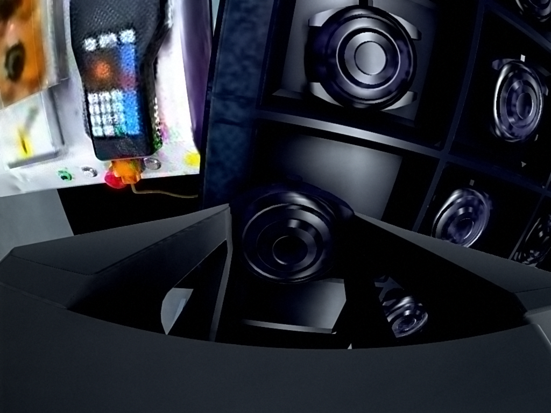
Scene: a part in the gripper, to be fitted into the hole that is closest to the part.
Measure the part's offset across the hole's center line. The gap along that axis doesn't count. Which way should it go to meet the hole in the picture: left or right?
Right

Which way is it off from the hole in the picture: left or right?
Left

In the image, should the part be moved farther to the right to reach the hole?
Yes
